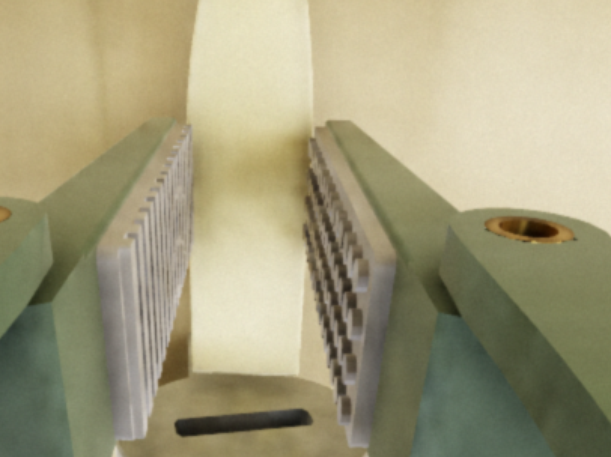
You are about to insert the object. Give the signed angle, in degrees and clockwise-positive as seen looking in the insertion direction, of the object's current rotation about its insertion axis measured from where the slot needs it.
+13°

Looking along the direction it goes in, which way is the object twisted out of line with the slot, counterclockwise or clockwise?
It's twisted 13° clockwise out of line.

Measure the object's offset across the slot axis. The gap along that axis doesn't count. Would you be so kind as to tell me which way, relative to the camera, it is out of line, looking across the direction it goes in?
Away from the camera

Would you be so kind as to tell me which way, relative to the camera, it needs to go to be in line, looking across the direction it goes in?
Toward the camera

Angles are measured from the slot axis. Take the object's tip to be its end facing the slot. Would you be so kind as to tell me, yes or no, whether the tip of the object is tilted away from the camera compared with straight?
No
